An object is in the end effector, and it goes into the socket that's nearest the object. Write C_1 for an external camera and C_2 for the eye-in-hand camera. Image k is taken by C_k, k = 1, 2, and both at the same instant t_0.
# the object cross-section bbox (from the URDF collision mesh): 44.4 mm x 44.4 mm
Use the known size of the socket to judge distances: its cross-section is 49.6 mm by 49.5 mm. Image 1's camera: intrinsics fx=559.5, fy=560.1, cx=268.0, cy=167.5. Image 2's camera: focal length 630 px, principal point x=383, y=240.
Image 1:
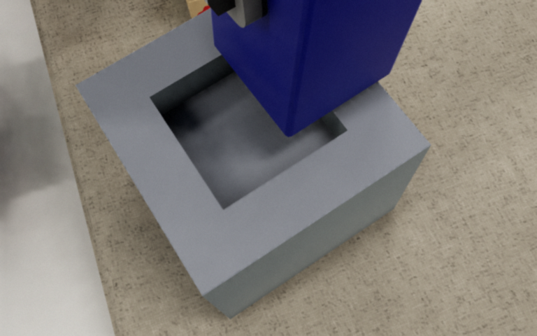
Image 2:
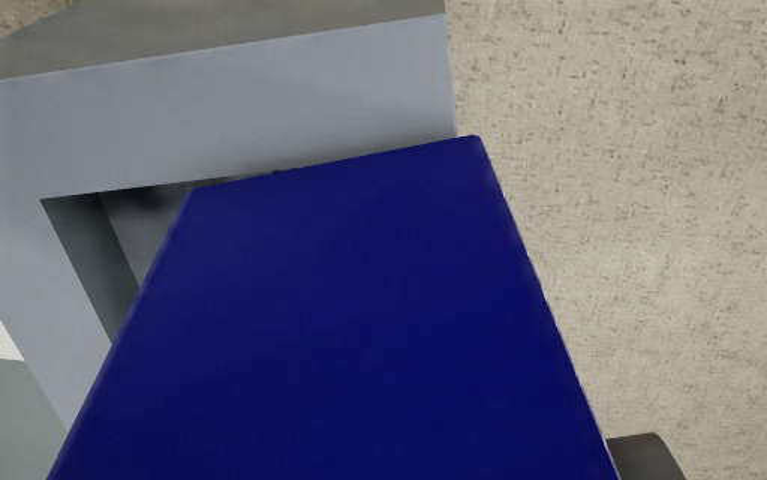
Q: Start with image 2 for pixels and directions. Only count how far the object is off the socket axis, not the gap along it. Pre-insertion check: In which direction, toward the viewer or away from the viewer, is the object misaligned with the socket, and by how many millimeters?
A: Toward the viewer, 16.2 mm
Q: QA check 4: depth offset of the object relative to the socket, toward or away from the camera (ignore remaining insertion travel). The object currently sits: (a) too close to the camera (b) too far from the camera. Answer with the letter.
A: a
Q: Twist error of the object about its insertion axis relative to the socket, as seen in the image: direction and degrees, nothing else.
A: counterclockwise 2°
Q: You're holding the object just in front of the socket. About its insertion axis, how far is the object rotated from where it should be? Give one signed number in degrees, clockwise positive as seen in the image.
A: -2°
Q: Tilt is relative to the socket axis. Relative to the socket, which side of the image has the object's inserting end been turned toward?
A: Left
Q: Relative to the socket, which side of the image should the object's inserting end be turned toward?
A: Right
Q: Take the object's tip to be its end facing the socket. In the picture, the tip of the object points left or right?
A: left
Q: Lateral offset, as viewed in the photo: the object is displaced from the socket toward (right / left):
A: Right
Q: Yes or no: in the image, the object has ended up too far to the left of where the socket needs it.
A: No
